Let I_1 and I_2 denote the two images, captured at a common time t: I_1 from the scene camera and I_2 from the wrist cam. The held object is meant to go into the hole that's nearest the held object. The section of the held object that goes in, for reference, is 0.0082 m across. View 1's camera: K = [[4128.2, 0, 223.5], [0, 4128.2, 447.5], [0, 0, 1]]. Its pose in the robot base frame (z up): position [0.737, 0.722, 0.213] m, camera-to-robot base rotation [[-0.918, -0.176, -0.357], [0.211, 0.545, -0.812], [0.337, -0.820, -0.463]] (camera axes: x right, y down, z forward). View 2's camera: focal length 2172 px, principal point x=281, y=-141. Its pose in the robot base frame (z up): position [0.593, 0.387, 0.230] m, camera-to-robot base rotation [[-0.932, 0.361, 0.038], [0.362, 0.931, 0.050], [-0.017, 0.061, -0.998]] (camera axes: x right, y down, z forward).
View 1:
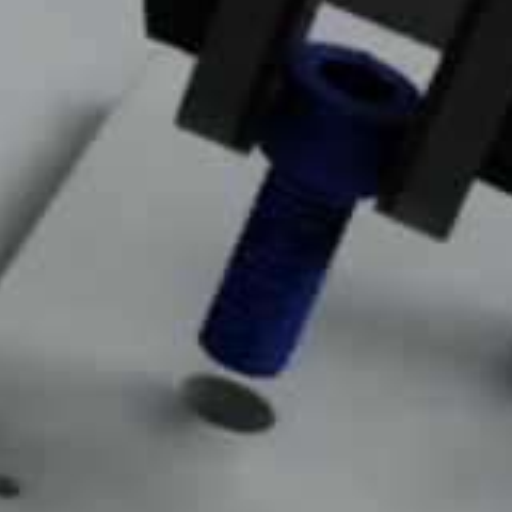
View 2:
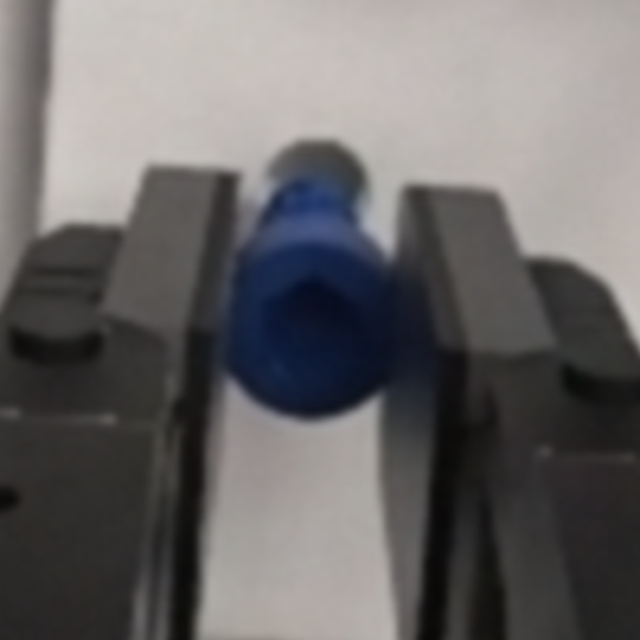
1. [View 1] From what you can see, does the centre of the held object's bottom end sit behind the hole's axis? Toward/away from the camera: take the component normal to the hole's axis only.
No

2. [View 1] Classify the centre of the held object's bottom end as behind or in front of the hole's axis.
In front
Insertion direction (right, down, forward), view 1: [-0.34, 0.82, 0.46]
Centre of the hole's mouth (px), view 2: x=315, y=193
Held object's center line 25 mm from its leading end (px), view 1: x=342, y=113
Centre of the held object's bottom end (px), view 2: x=309, y=227
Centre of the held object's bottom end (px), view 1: x=240, y=354
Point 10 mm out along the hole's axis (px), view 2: x=314, y=220
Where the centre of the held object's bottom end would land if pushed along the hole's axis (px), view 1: x=218, y=408
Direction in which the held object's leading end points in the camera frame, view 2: [0.01, -0.09, 1.00]
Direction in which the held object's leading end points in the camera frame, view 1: [-0.34, 0.80, 0.49]
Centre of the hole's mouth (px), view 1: x=226, y=402
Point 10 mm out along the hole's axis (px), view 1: x=264, y=308

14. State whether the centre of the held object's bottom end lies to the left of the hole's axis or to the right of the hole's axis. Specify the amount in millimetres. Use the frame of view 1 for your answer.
0 mm
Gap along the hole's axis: 6 mm
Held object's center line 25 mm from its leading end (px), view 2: x=311, y=318
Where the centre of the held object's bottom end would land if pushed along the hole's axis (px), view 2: x=309, y=211
